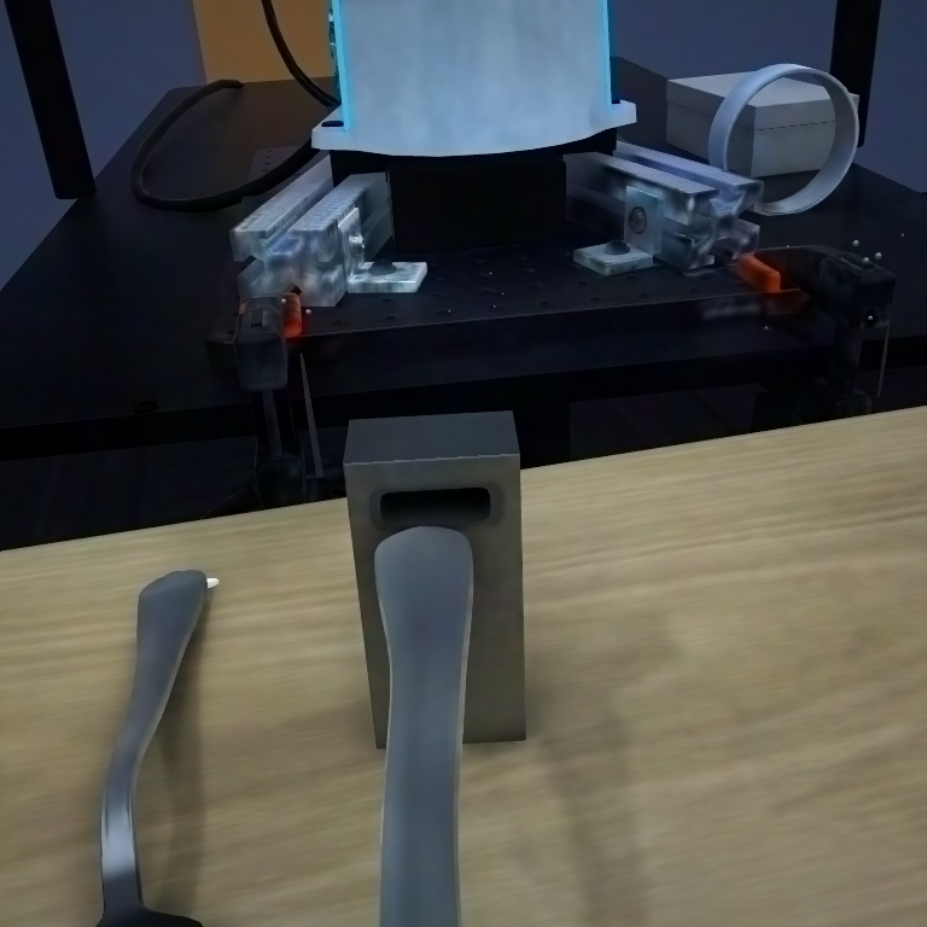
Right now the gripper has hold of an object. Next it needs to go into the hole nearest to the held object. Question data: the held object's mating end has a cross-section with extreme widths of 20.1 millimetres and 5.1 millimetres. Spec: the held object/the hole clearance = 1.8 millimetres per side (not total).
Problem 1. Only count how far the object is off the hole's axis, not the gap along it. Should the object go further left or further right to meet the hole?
right
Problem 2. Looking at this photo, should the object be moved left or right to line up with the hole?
It should be moved right.
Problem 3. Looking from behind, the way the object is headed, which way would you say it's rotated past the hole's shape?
Counterclockwise.
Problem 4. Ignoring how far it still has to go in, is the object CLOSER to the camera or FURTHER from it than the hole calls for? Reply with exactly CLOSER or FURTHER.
FURTHER
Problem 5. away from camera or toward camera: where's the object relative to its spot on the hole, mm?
away from camera, 4.2 mm
